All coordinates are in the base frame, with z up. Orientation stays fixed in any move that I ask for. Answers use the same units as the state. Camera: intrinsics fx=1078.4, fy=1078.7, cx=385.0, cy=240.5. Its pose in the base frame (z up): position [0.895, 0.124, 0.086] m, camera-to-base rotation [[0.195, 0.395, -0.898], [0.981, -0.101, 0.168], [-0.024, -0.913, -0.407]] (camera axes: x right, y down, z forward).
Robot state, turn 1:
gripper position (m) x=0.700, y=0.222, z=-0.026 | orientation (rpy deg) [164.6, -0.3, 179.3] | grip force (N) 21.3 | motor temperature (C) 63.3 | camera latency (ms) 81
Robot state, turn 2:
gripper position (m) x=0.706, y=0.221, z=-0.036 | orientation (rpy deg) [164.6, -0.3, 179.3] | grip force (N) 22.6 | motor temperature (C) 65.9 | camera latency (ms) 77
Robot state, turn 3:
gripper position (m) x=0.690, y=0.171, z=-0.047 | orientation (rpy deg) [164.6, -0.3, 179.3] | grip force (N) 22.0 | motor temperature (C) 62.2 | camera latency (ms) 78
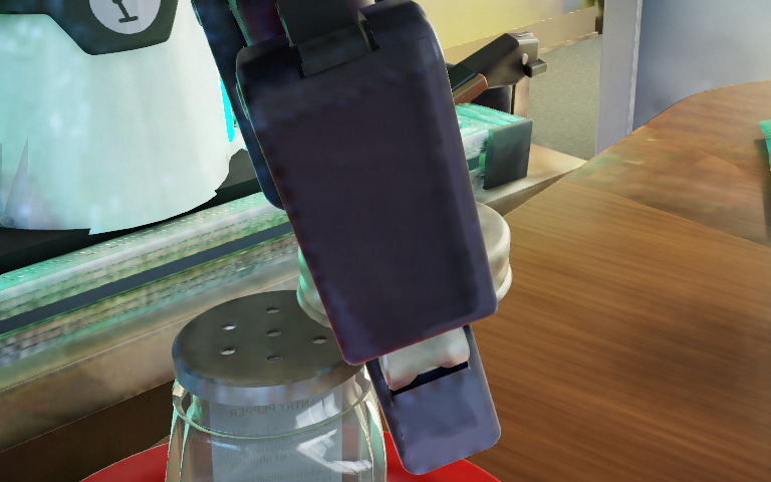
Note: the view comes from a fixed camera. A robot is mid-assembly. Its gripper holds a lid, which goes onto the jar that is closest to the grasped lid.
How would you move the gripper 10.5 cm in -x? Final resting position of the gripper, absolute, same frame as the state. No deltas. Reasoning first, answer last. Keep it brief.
Now at x=0.690, y=0.171, z=-0.047
Move by x=-0.105, y=0.000, z=0.000
x: 0.690 - 0.105 = 0.585
y: 0.171 + 0.000 = 0.171
z: -0.047 + 0.000 = -0.047
So: x=0.585, y=0.171, z=-0.047

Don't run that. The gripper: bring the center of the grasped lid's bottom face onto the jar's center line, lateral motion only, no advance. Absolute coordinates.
x=0.695, y=0.142, z=-0.047
